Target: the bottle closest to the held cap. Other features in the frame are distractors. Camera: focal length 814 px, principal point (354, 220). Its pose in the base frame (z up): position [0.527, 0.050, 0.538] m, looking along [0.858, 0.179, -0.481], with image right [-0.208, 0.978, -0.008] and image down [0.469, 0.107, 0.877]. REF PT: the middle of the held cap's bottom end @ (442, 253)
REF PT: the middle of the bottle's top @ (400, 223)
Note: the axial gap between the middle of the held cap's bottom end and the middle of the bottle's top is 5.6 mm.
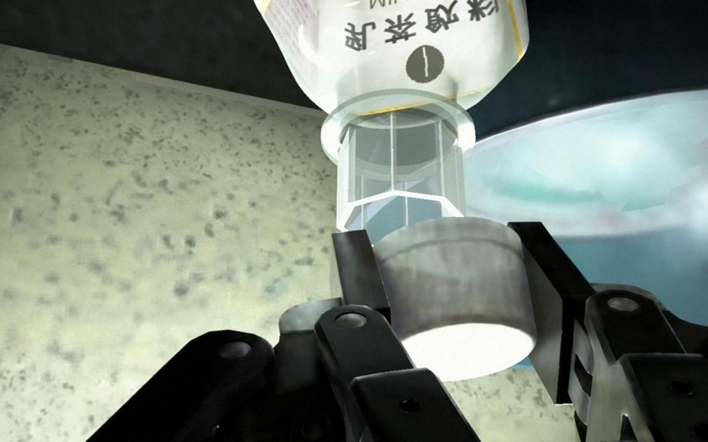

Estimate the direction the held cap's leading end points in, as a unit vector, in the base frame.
[0.03, -0.08, -1.00]

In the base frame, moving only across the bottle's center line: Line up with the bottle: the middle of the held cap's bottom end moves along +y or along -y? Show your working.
Move right ≈ -8.3 mm, along [-0.29, 0.96, 0.00]
Move to the far side ≈ -3.1 mm, along [0.96, 0.29, 0.00]
y: -8.3 × 0.96 + -3.1 × 0.29 = -8.9 mm
Answer: -y

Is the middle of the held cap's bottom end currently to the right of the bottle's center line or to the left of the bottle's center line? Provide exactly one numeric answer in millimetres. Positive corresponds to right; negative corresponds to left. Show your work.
Leading end at (442, 253), bottle at (400, 223)
Gap along the axis ≈ 5.6 mm
Pushed straight on, it lands at (441, 229)
Its miss has a component of 40.6 px right
Scale that way ≈ 4.87 px/mm
Offset = 40.6 / 4.87 = 8.3 mm
Answer: 8.3

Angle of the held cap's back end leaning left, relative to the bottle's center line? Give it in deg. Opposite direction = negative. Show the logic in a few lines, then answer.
Leading end at (442, 253)
20 mm back along its center line: (456, 346)
If it were straight, that would be at (447, 346)
The difference has a component of 8.8 px right
At about 5.24 px/mm, that's 8.8 / 5.24 = 1.7 mm
Its back end leans asin(1.7 / 20) = 5° that way, so its leading end points left
Answer: -5
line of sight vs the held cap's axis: 64°
